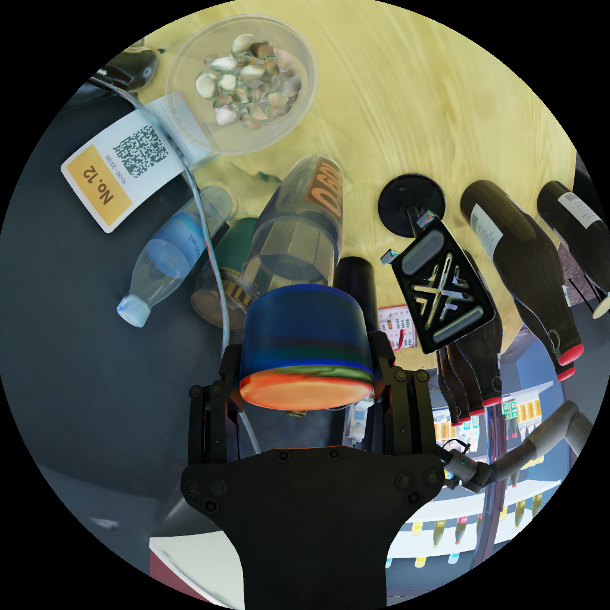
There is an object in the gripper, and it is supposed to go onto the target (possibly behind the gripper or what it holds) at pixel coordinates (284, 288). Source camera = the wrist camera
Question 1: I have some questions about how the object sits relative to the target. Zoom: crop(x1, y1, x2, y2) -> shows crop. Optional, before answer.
crop(180, 170, 440, 430)
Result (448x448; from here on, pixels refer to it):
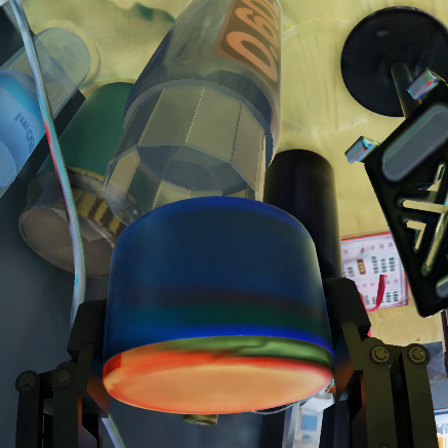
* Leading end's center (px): [213, 265]
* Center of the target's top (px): [179, 204]
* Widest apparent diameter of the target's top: 163 px
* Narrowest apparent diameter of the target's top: 104 px
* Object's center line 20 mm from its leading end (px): [216, 324]
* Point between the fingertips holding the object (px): [216, 305]
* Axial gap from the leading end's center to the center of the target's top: 20.6 mm
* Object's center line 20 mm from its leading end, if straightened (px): [203, 324]
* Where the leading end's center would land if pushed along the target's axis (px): [222, 214]

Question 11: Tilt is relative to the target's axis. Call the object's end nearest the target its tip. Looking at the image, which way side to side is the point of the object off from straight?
Left

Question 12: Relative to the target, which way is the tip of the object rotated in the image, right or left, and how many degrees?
Left, 10 degrees

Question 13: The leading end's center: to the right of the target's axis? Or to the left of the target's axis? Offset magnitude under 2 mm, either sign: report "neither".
Right

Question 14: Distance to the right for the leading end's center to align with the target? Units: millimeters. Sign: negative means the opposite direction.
-15.2

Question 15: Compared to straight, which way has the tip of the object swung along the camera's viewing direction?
Away from the camera
